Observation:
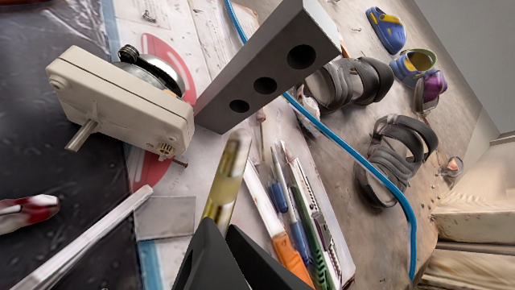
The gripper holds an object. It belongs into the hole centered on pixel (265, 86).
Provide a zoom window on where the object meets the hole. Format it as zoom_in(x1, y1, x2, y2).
zoom_in(160, 60, 340, 240)
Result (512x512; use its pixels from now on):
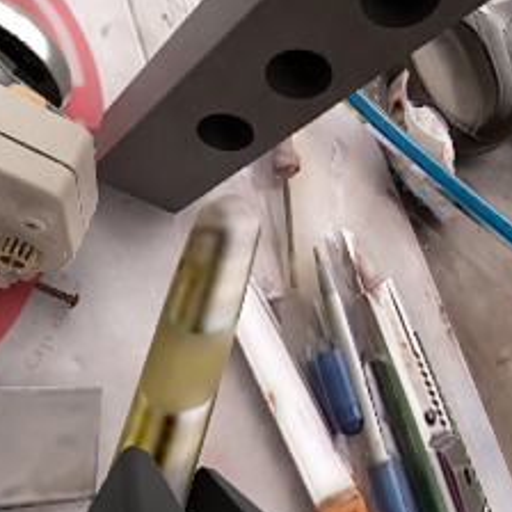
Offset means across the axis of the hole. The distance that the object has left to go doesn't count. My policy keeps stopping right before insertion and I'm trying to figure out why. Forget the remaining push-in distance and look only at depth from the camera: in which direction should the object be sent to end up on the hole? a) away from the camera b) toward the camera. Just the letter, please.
b
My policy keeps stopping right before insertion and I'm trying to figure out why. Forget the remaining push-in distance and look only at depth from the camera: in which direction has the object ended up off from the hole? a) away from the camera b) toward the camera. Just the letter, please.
a
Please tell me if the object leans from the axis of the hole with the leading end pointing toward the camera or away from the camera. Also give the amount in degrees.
Toward, 1°
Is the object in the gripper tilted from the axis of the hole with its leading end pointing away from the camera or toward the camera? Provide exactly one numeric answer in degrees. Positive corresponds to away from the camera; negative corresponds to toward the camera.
-1
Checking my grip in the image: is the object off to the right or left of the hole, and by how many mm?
Left, 11 mm
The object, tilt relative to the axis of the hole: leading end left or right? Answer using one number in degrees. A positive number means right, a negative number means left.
9
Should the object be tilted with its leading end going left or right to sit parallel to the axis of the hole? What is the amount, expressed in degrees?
Left, 9°
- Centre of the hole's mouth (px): [298, 75]
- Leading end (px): [235, 201]
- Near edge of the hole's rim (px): [302, 49]
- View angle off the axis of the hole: 45°
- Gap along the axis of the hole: 35 mm
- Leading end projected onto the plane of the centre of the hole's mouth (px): [250, 79]
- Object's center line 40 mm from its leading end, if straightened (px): [212, 393]
